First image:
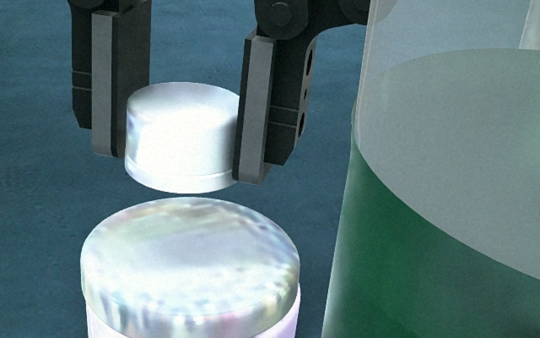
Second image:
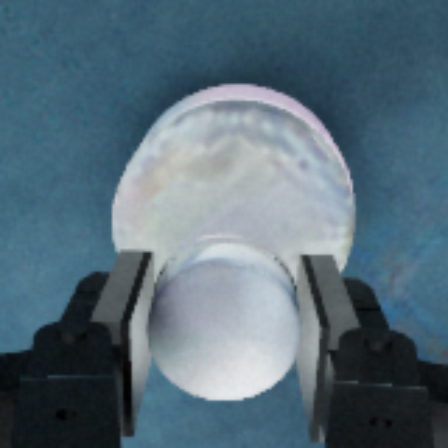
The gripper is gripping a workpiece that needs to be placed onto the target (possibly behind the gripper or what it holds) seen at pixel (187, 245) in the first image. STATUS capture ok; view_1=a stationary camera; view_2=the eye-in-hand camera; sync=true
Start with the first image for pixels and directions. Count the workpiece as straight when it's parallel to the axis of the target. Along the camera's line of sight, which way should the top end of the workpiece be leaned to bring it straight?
Toward the camera
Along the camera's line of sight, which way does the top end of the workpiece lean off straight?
Away from the camera
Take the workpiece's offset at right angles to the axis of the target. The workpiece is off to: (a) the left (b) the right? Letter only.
a
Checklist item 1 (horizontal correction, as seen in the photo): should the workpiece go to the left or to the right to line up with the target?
Right
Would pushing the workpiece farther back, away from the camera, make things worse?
No
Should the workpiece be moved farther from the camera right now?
Yes
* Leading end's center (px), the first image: [184, 170]
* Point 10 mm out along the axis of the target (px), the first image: [188, 214]
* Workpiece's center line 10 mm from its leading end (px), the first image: [186, 133]
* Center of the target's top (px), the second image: [229, 233]
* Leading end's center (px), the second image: [225, 297]
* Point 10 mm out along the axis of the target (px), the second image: [228, 250]
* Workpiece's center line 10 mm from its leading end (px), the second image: [224, 316]
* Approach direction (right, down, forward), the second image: [0.04, -0.37, 0.93]
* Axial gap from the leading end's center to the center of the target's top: 25.5 mm
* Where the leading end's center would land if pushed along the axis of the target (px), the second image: [227, 249]
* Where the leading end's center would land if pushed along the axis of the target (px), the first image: [181, 253]
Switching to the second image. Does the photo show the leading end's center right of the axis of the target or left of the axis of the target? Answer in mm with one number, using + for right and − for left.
-0.3
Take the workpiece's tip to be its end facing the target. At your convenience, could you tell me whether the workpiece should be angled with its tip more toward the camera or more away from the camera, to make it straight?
Toward
